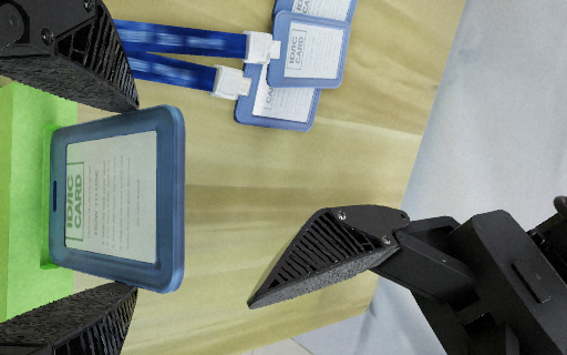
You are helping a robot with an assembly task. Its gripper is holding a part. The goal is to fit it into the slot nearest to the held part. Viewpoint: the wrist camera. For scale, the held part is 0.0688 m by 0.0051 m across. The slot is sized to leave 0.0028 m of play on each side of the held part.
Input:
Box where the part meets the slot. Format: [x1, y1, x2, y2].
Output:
[0, 20, 290, 310]
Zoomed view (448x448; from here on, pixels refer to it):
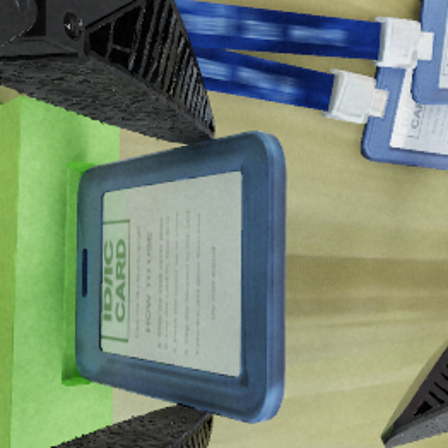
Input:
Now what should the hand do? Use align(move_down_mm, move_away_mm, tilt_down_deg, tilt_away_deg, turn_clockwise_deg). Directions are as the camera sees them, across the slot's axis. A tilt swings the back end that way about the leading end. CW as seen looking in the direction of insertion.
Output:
align(-0.1, 0.2, -1, 1, 1)
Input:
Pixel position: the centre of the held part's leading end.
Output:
(82, 272)
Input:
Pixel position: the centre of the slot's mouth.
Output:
(81, 272)
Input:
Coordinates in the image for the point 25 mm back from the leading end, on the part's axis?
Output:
(115, 273)
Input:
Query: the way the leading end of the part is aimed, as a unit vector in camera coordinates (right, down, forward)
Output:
[-0.74, 0.02, 0.67]
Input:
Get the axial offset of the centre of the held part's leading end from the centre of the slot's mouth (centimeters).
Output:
0.19
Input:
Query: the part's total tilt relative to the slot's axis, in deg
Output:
1
